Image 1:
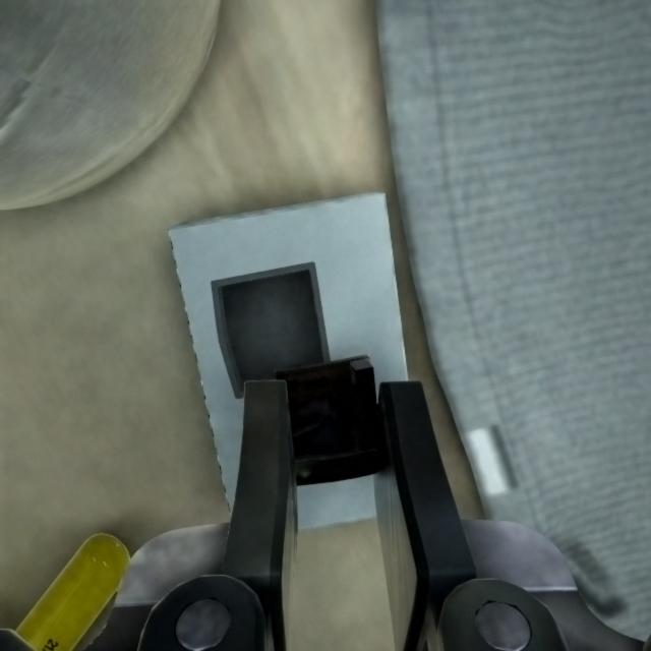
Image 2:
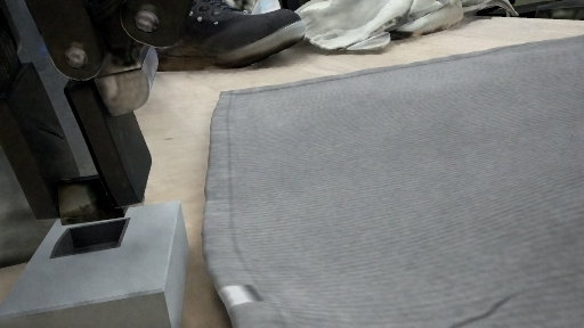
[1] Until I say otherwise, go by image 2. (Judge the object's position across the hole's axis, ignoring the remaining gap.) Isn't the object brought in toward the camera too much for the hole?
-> Yes

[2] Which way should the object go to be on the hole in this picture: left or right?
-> left

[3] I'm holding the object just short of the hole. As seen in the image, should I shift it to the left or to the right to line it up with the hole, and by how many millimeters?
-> To the left, 4.2 mm
